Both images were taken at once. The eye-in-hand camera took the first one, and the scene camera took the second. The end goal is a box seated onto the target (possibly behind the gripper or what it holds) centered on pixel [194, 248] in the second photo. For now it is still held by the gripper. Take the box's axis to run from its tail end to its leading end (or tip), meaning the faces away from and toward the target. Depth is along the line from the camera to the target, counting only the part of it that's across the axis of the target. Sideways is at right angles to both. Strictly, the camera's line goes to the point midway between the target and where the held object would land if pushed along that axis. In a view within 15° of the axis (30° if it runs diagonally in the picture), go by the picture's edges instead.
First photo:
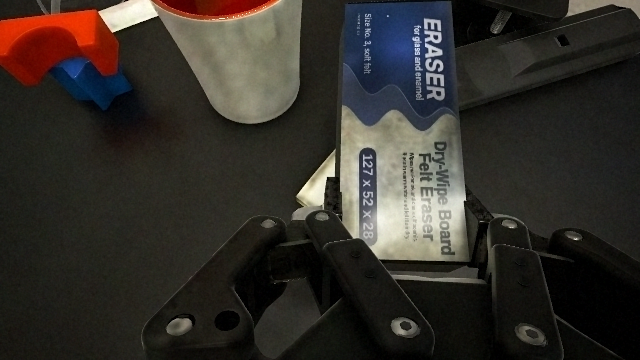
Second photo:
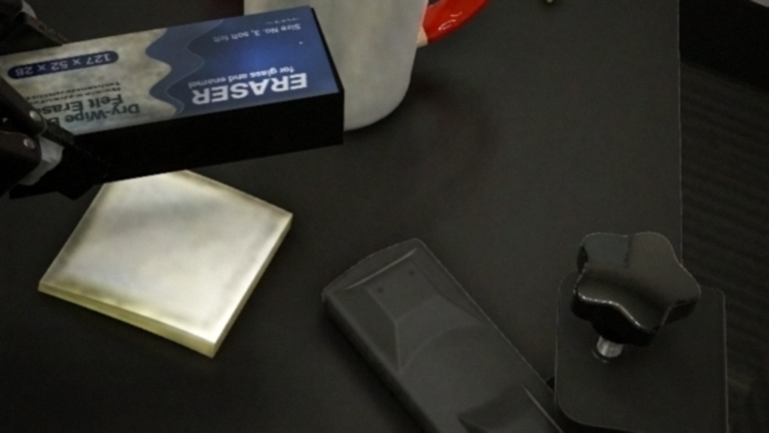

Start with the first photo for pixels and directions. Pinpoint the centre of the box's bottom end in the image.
(388, 143)
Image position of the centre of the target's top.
(382, 173)
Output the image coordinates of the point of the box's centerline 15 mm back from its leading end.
(391, 130)
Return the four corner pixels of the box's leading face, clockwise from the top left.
(339, 39), (436, 38), (449, 274), (331, 269)
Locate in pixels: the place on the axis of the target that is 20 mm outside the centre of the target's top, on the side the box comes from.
(387, 161)
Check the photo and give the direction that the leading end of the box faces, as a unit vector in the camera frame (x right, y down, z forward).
[0.07, 0.30, 0.95]
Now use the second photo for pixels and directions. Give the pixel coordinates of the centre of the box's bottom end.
(166, 124)
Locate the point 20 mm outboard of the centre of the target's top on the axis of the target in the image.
(197, 216)
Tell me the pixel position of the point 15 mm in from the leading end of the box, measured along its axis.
(163, 96)
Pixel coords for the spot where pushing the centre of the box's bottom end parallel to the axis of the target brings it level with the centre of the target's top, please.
(161, 236)
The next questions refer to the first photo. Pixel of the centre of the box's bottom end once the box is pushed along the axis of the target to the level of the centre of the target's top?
(370, 189)
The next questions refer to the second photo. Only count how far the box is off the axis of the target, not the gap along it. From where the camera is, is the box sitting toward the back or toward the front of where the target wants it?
back
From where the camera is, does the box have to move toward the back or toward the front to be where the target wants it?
front
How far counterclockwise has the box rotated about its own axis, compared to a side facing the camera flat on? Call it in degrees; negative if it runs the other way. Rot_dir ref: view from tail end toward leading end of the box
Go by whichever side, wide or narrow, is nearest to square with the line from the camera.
5
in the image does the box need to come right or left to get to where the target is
right
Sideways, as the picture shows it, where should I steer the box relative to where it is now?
Further right
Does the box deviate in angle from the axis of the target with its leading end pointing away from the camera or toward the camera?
toward
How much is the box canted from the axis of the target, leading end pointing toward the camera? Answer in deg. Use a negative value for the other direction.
3
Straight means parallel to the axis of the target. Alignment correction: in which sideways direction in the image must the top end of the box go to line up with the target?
Right
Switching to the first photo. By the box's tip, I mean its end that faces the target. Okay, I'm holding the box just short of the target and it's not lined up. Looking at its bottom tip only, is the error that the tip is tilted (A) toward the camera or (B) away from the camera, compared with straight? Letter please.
B
